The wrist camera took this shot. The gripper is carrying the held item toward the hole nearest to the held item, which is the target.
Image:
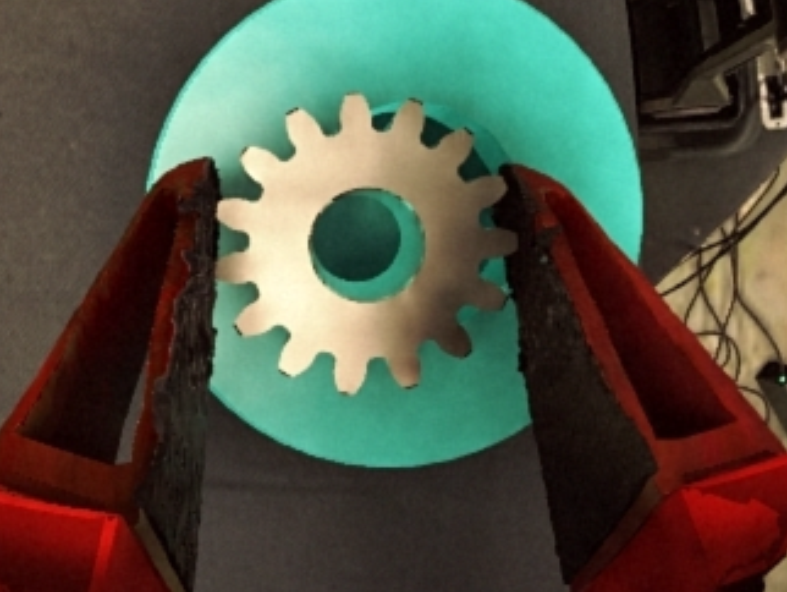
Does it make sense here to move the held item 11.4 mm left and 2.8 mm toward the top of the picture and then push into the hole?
Not yet. That move goes the wrong way. Tilt the held item's tail end 5° right, pivoting on its leading end. Shift the held item 11.4 mm right and 2.8 mm toward the top of the picture. Then push it straight in.

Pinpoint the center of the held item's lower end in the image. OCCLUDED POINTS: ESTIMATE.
(356, 238)

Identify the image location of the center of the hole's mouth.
(414, 219)

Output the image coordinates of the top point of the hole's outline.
(411, 100)

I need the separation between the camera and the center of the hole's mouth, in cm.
12.3 cm

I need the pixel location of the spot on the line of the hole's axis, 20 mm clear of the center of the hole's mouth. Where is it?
(442, 223)

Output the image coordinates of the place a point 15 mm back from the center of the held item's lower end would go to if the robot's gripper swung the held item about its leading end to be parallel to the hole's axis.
(370, 244)

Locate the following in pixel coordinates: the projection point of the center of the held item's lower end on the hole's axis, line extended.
(421, 220)

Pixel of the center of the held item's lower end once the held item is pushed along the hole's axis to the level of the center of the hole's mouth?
(352, 236)

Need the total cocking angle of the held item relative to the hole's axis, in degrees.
5°
